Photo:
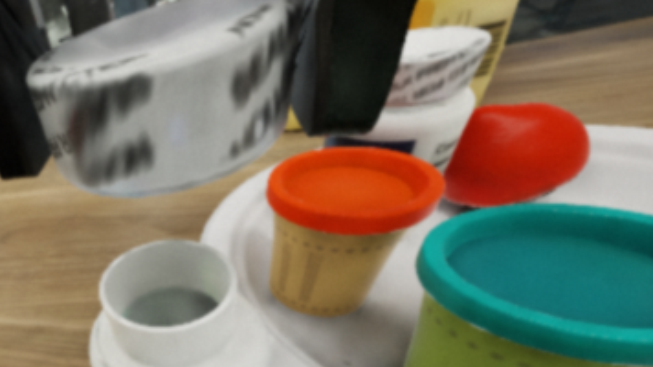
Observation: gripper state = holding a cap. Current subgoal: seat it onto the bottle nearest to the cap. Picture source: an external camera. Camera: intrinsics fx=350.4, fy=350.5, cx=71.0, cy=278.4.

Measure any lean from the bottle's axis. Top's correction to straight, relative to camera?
2° away from the camera.

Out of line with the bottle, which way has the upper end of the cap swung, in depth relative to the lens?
Toward the lens

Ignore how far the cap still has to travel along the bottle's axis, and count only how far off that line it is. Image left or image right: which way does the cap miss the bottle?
Image right

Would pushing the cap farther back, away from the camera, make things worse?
Yes

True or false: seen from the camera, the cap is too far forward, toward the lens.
False

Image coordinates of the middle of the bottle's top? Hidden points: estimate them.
[163, 279]

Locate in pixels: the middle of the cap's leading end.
[161, 142]

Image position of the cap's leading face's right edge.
[280, 115]

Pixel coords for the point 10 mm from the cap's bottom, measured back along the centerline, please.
[154, 82]

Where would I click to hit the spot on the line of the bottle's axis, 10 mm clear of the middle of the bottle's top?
[158, 244]

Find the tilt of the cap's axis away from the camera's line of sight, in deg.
67

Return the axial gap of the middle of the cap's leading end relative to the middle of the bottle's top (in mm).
30.4

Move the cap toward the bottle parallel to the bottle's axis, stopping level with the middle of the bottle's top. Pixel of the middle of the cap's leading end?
[176, 270]

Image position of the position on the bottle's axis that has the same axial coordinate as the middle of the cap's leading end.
[144, 152]
